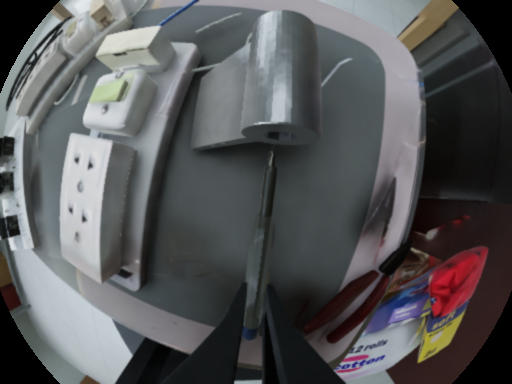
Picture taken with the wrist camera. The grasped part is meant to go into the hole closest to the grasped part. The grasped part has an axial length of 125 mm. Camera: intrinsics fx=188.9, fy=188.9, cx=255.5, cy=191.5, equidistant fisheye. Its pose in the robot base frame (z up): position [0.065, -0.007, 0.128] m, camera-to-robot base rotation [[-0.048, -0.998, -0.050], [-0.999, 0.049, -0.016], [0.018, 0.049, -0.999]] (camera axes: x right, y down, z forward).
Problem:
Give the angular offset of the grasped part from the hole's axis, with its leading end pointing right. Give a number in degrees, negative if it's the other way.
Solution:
2

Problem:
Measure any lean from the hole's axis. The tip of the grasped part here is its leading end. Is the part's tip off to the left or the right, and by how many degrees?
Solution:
The right, 2°
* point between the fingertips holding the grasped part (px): [256, 289]
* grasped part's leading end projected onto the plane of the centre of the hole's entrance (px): [273, 138]
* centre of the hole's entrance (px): [280, 136]

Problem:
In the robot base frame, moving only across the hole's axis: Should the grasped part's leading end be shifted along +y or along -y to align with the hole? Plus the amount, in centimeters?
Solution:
0.22 cm -y
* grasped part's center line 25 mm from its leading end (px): [266, 204]
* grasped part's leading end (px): [273, 147]
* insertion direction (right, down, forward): [0.08, -1.00, -0.05]

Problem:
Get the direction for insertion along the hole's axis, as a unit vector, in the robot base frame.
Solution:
[0.99, -0.13, 0.00]
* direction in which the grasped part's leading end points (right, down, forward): [0.10, -0.97, -0.24]
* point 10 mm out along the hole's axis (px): [279, 161]

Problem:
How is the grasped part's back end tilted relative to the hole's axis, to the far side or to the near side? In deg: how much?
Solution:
11 deg to the far side

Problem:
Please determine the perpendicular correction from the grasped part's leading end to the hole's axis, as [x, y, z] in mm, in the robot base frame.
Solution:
[-0.3, -2.2, 5.7]
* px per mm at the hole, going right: 2.5
